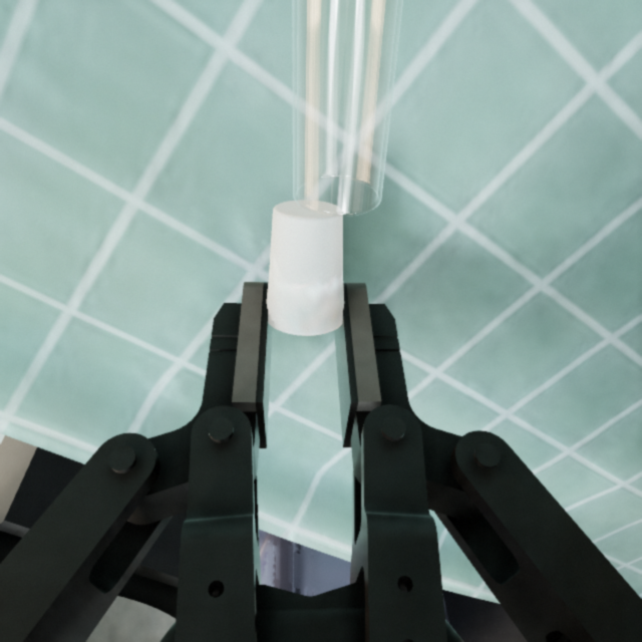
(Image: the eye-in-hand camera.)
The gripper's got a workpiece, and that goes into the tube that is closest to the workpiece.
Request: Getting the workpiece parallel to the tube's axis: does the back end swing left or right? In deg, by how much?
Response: right, 0.2°
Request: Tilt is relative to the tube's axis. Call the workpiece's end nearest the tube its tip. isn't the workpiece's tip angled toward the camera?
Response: no
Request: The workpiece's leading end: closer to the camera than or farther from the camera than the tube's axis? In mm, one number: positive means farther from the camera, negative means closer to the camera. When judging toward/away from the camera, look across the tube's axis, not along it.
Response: -0.2
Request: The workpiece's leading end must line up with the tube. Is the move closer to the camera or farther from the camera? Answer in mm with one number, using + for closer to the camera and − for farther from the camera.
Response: -0.2
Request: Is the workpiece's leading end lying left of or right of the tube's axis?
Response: left
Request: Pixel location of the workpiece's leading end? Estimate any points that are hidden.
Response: (307, 207)
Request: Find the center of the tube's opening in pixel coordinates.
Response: (337, 195)
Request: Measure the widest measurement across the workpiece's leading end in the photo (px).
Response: 70 px
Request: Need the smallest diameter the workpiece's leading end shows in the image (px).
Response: 18 px
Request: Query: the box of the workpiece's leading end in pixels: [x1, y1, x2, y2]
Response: [272, 199, 342, 217]
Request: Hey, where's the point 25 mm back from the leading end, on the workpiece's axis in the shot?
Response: (305, 307)
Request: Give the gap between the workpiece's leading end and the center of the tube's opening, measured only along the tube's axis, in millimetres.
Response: 3.1 mm
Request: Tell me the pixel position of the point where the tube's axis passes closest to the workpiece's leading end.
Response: (336, 208)
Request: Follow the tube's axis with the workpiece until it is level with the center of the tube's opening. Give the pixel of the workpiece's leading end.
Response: (308, 195)
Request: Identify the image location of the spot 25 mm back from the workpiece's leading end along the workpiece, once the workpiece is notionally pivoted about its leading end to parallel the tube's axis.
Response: (306, 296)
